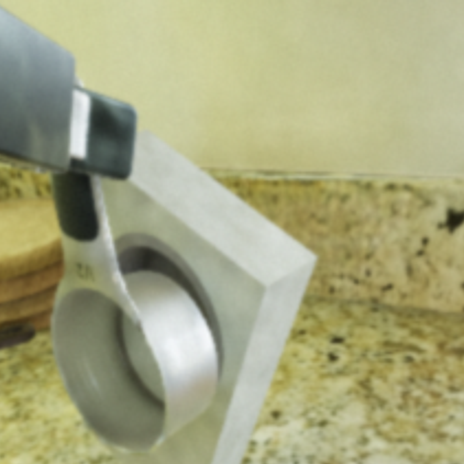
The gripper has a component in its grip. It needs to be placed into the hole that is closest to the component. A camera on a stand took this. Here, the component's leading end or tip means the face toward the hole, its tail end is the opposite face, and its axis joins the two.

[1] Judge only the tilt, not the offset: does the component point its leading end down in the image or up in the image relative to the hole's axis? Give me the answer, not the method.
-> down
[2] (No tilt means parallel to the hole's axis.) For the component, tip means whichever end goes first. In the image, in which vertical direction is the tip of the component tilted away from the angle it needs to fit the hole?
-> Down
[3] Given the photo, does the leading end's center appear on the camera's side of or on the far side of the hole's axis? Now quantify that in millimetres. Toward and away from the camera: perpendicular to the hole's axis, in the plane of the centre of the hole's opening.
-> camera's side, 19 mm
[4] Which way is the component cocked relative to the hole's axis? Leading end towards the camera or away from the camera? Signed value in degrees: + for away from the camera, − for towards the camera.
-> 3
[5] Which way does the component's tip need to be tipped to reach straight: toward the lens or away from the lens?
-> Toward the lens, by 3°.
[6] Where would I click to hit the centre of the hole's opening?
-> (159, 323)
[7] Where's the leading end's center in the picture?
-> (165, 347)
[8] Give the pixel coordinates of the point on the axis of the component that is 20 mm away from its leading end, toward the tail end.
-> (132, 363)
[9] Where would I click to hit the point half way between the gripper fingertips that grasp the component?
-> (98, 140)
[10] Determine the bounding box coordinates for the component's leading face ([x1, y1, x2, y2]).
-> [116, 270, 219, 416]
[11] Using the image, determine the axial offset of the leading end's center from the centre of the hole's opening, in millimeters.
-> 17 mm
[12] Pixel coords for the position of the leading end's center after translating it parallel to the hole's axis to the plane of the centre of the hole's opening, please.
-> (190, 332)
